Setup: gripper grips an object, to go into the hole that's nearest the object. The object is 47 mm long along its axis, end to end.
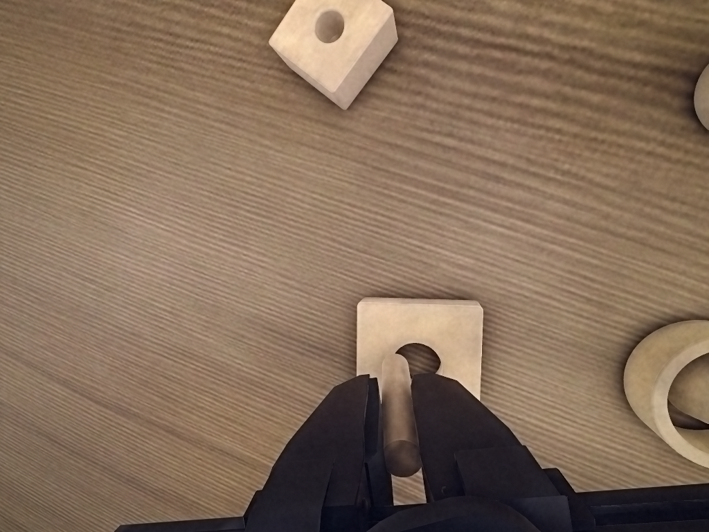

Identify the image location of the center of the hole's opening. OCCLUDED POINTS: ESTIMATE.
(416, 367)
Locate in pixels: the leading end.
(395, 365)
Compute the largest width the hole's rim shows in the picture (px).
52 px
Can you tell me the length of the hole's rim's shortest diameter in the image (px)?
47 px
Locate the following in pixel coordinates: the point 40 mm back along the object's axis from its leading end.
(400, 439)
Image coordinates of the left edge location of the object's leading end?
(382, 362)
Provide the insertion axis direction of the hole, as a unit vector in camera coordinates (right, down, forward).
[0.22, -0.10, 0.97]
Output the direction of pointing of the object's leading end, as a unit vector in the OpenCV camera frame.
[0.09, -0.14, 0.99]
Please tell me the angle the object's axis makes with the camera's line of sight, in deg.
24°
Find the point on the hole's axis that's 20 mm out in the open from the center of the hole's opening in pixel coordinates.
(413, 394)
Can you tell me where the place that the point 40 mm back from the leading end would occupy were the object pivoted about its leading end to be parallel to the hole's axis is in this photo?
(377, 431)
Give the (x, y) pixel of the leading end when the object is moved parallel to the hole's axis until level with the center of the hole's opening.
(396, 360)
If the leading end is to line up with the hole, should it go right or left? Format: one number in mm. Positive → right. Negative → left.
7.2
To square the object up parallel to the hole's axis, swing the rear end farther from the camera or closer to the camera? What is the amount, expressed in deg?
Closer, 1°
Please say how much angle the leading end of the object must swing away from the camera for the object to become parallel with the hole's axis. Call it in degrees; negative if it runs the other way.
1
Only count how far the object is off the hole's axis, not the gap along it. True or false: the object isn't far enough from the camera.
True
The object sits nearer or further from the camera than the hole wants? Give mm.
Nearer, 0.8 mm.
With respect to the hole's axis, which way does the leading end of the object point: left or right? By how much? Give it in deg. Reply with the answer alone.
Left, 8°
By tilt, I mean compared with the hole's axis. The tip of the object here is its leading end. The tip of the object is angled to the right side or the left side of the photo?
It is angled to the left side.
